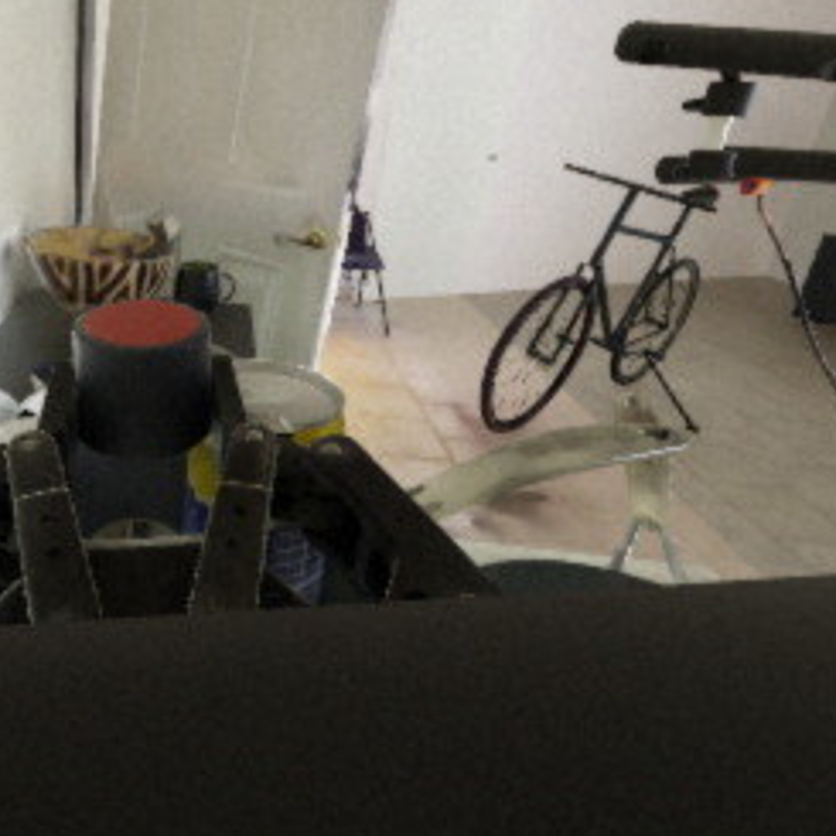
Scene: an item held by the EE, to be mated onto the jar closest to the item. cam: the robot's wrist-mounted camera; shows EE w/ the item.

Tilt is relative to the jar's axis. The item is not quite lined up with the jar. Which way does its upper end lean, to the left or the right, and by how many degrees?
To the left, 4°
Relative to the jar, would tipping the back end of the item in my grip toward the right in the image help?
Yes
